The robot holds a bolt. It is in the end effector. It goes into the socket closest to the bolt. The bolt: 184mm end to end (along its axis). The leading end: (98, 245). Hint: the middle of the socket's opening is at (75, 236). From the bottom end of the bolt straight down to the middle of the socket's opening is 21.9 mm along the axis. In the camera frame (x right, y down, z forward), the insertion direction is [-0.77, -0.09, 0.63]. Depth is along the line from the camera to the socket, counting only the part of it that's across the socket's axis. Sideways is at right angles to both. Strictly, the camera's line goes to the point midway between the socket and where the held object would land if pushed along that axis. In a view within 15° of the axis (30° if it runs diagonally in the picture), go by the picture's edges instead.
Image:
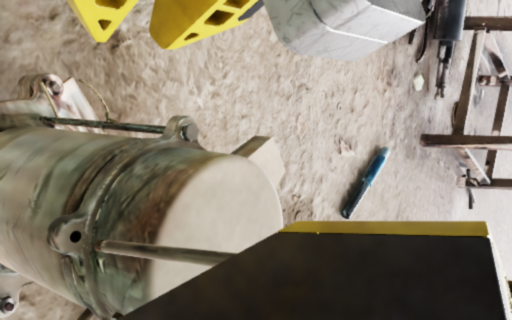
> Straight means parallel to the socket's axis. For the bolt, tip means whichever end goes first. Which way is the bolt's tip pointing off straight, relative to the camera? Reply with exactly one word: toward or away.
away
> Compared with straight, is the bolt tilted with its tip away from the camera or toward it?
It's tilted with its tip away from the camera.
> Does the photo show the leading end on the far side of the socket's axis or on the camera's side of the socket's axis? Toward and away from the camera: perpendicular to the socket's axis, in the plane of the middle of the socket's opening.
Camera's side
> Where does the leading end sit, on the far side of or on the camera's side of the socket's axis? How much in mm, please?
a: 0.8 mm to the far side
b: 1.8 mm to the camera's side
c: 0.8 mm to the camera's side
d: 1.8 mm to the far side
b
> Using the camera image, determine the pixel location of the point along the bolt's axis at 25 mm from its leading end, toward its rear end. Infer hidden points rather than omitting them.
(126, 248)
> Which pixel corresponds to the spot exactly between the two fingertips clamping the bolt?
(472, 280)
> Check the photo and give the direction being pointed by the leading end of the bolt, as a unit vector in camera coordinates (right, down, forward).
[-0.68, 0.07, 0.73]
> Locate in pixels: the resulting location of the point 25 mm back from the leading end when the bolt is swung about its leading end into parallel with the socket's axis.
(132, 257)
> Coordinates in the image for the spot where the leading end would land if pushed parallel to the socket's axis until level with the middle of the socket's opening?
(72, 235)
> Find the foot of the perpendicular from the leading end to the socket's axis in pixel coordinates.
(101, 246)
